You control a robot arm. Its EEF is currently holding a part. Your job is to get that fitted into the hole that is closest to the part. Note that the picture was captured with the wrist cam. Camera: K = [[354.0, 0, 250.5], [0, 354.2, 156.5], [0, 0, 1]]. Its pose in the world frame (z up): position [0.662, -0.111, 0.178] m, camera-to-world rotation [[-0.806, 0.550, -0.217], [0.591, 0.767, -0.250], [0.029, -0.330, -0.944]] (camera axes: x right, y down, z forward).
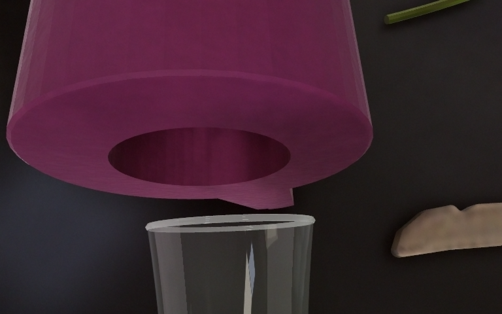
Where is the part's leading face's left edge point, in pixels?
(146, 225)

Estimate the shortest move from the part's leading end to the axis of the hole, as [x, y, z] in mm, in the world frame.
[6.5, -4.3, 4.6]

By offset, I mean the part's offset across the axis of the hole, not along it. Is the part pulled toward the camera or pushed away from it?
pushed

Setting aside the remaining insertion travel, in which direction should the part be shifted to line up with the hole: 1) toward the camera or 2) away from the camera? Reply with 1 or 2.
1

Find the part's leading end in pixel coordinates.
(231, 222)

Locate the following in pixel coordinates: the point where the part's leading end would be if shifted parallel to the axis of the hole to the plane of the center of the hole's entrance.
(229, 167)

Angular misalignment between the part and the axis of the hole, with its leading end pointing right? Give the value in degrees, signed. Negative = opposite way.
0

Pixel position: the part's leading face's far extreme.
(229, 226)

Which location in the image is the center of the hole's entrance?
(202, 163)

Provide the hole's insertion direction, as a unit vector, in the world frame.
[-0.55, -0.84, 0.00]

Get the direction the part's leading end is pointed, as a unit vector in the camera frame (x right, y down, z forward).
[-0.05, -0.97, 0.24]

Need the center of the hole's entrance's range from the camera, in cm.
10.5 cm

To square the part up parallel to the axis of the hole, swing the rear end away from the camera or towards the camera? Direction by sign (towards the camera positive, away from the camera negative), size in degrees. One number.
+5

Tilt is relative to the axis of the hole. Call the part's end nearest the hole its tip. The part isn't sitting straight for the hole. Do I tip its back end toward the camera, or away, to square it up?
Toward

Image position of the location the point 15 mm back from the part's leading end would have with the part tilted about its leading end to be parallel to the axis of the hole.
(233, 276)

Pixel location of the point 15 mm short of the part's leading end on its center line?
(233, 276)

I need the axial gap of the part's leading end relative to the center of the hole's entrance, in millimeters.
16.7
